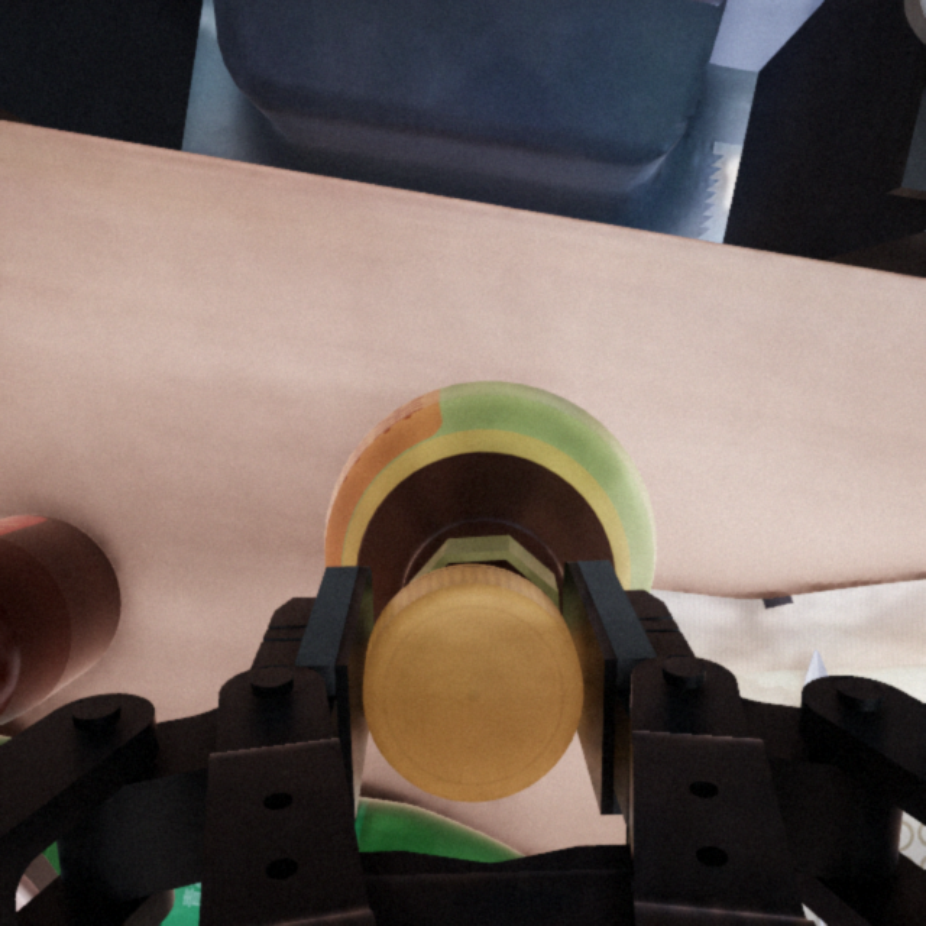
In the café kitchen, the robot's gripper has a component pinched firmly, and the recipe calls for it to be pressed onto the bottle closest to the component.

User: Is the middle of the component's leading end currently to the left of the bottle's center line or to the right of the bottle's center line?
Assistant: left
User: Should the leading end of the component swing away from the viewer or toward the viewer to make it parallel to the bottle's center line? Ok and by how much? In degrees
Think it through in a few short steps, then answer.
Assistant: If it were straight, the component would be seen about 18° from end-on
It's seen about 14° from end-on
Its rear end leans 18 - 14 = 4° toward the viewer, so its leading end points away from the viewer
So: 4° toward
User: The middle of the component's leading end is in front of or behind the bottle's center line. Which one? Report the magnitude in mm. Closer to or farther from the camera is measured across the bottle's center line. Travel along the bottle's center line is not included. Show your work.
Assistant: Leading end at [470, 666], bottle at [482, 629]
Gap along the axis ≈ 5.1 mm
Pushed straight on, it lands at [471, 656]
Its miss has a component of 27.8 px away from the viewer
Scale that way ≈ 6.2 px/mm
Offset = 27.8 / 6.2 = 4.5 mm
So: 4.5 mm behind
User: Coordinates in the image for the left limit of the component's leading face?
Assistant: [366, 658]
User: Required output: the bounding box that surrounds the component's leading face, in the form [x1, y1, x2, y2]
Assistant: [365, 562, 574, 769]
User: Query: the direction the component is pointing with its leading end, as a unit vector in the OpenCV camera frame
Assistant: [-0.02, -0.04, 1.00]
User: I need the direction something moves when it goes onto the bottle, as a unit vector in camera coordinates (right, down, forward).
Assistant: [0.04, -0.11, 0.99]
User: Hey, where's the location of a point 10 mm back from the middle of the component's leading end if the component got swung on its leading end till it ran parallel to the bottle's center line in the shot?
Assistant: [468, 688]
